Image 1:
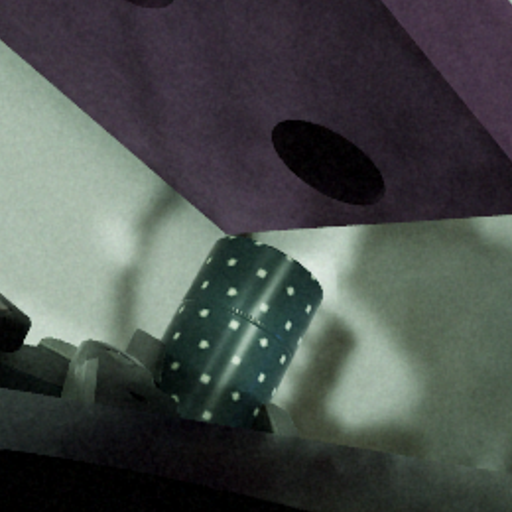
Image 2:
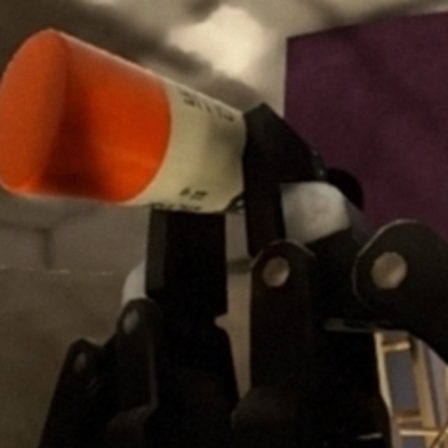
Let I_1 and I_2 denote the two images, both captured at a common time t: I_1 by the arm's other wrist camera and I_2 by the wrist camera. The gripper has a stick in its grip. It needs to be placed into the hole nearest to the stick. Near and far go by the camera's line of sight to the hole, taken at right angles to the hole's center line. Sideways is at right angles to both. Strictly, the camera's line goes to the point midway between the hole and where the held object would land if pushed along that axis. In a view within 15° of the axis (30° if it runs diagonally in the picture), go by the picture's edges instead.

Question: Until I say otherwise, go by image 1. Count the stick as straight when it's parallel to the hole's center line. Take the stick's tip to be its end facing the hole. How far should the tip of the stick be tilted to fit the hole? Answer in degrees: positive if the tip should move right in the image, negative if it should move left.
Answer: +4°

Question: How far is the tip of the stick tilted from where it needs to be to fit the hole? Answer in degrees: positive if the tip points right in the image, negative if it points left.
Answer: -4°

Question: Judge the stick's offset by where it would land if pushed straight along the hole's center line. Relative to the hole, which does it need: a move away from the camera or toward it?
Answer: toward

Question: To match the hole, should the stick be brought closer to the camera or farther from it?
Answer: Closer

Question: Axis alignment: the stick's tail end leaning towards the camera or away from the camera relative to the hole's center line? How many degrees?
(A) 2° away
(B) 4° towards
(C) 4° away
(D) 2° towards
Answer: B
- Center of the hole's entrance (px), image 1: (327, 164)
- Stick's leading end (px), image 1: (269, 270)
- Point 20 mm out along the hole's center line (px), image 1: (280, 241)
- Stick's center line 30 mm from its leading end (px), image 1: (205, 394)
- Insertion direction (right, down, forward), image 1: [0.51, -0.84, 0.21]
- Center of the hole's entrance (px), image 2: (327, 203)
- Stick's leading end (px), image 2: (291, 179)
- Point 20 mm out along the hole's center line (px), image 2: (307, 194)
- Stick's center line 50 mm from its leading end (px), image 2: (193, 154)
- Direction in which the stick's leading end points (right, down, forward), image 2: [0.44, 0.13, 0.89]
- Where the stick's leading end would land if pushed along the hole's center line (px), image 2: (319, 192)
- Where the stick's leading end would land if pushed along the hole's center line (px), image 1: (326, 177)
